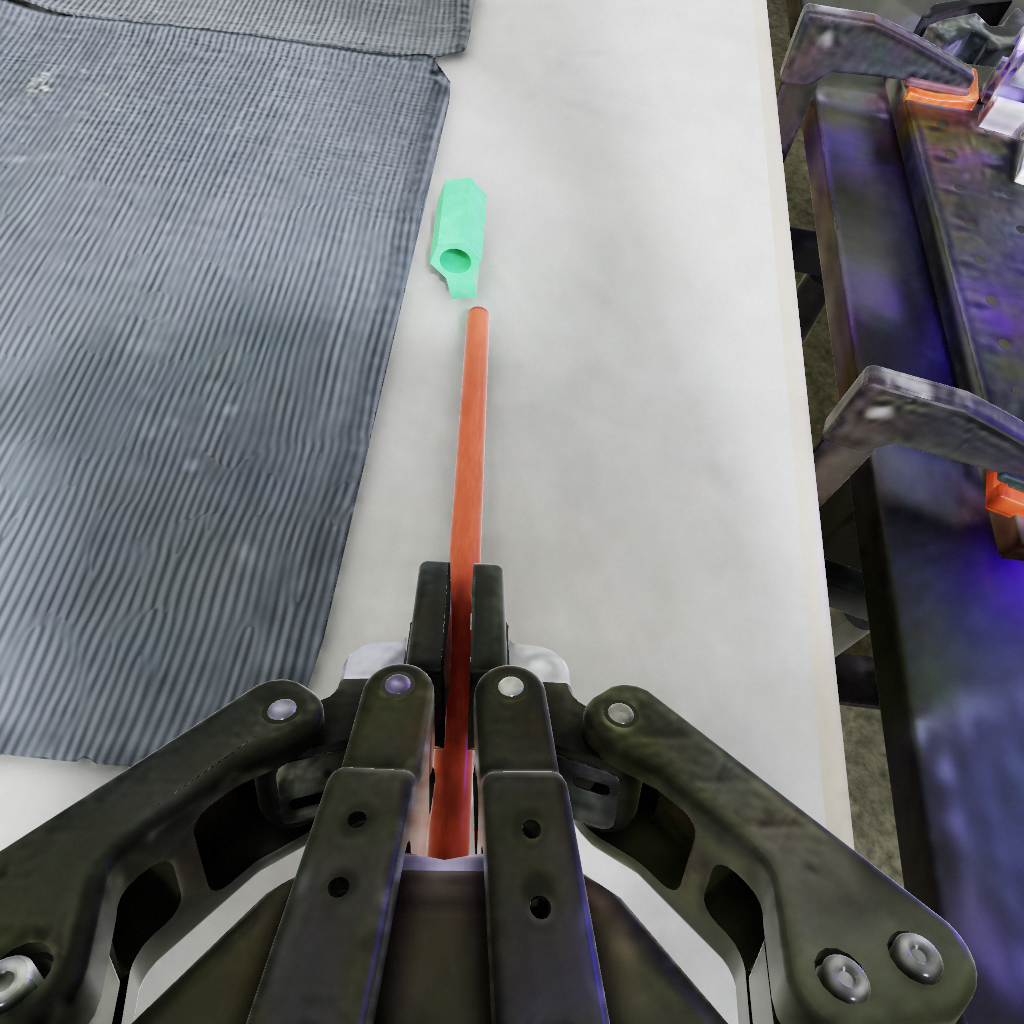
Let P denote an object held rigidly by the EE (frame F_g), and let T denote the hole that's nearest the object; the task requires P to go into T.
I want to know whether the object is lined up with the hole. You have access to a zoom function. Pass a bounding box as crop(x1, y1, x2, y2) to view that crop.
crop(390, 230, 590, 430)
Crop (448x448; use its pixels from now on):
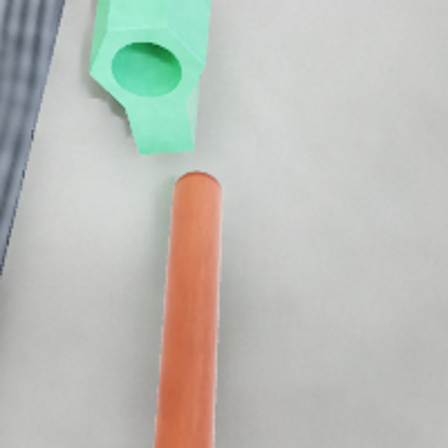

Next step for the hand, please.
Tilt the object's tail end 14° to the far side, pivoting on its leading end. Shift the object 10 mm left and 2 mm to the near side. Then push it straight in.
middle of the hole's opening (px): (146, 70)
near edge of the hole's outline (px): (148, 42)
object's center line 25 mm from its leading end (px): (192, 285)
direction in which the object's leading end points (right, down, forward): [0.00, -0.76, 0.66]
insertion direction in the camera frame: [0.04, -0.89, 0.46]
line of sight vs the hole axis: 43°
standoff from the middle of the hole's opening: 23 mm
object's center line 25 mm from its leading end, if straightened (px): (187, 314)
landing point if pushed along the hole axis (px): (206, 88)
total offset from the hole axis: 10 mm
